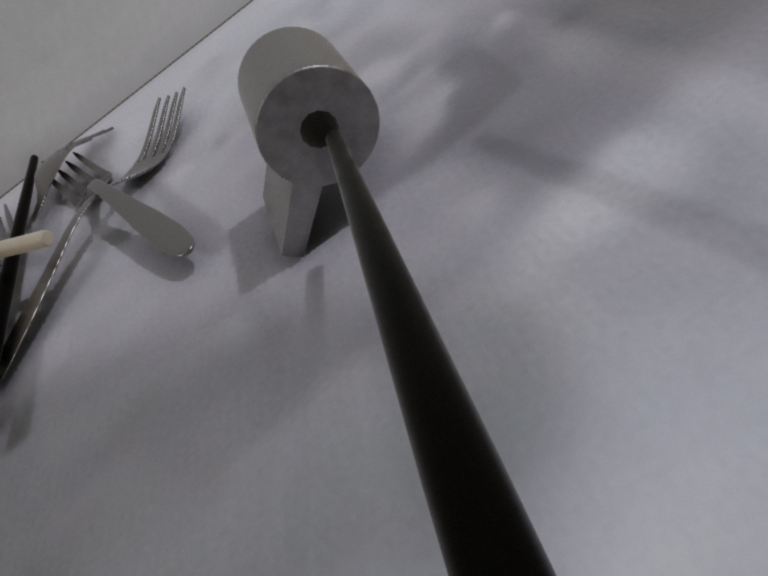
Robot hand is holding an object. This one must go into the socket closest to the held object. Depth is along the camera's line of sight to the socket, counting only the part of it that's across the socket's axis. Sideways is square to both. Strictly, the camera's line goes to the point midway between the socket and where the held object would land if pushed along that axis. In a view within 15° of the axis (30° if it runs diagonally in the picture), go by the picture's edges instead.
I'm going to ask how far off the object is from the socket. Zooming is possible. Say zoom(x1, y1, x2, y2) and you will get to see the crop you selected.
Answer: zoom(260, 80, 400, 220)
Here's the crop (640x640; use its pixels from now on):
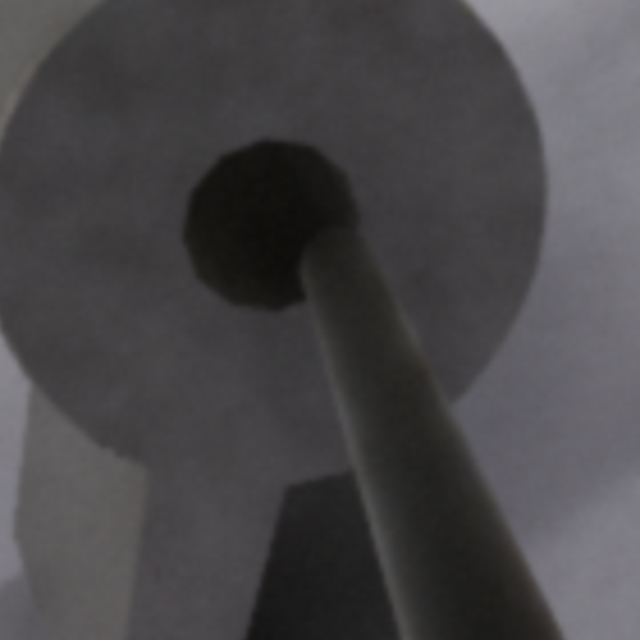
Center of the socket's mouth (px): x=271, y=226
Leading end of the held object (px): x=337, y=263
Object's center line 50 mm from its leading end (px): x=425, y=495
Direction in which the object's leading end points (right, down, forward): [-0.14, -0.40, 0.90]
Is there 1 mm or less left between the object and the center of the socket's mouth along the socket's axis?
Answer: No
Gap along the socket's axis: 10 mm
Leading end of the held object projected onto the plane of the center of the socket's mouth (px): x=301, y=203
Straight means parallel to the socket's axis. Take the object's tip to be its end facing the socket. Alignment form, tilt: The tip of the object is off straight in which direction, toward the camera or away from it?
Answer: The tip is off straight by 13.3° away from the camera.
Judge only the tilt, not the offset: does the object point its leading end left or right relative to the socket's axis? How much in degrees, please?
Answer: Right, 2.4°
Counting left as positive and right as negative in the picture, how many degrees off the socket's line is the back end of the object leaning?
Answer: 2.4°
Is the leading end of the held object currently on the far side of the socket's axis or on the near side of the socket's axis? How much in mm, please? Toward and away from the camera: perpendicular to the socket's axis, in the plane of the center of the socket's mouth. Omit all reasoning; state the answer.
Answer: 0 mm
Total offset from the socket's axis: 2 mm
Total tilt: 13.5°
